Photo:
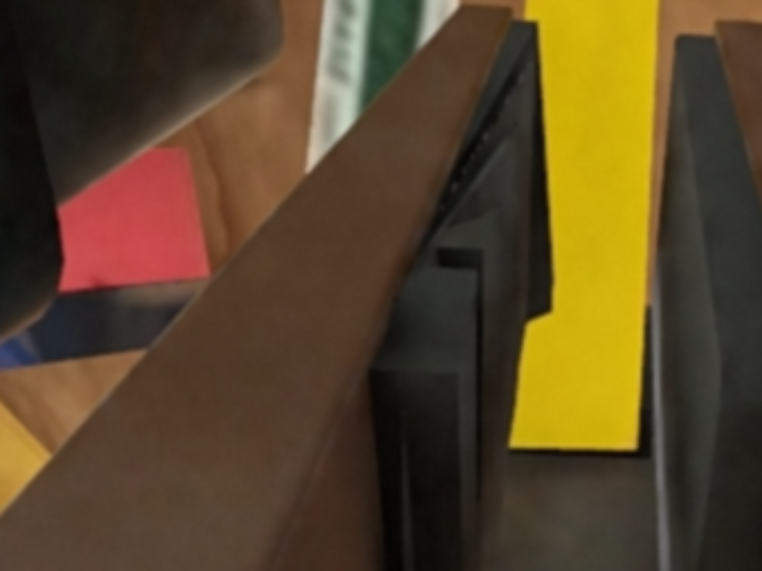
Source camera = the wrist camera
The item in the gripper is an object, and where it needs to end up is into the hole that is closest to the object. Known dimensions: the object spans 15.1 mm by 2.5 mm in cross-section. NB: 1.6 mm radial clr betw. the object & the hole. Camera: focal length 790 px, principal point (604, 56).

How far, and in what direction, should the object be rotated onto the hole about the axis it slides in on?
7 degrees clockwise
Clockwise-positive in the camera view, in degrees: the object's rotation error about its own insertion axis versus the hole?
-7°
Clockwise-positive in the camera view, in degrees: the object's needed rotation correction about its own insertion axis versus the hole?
7°
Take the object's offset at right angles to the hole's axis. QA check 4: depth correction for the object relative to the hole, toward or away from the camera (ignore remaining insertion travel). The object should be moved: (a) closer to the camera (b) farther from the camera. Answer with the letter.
b
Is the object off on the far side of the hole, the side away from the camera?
No
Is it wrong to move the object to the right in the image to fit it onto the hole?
No
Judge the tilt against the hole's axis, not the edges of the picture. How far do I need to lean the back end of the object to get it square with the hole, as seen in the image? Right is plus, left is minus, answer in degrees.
-7°
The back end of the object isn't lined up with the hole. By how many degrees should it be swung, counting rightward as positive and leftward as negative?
-7°
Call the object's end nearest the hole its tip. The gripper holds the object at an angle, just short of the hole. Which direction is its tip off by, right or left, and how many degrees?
Left, 7 degrees
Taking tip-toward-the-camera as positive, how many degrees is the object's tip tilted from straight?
11 degrees
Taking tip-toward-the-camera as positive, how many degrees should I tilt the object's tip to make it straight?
-11 degrees
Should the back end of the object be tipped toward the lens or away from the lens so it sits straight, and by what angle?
Toward the lens, 11°
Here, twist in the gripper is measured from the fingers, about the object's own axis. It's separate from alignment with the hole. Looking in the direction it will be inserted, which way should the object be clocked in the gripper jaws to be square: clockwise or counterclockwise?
Clockwise
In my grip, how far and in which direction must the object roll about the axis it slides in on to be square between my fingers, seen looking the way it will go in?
6° clockwise
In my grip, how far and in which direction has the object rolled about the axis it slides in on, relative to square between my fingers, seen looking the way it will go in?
6° counterclockwise
